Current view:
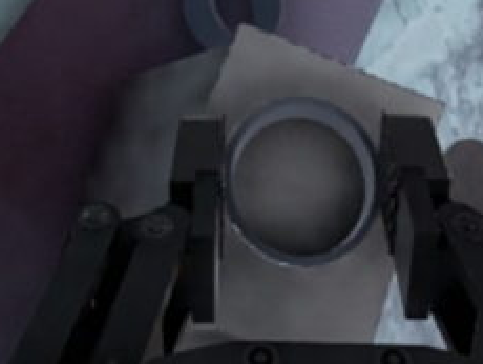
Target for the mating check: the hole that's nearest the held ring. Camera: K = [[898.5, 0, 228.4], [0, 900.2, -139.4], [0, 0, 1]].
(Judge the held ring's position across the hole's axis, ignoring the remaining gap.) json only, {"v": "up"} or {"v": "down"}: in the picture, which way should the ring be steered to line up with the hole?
{"v": "up"}
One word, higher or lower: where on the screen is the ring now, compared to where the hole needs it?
lower
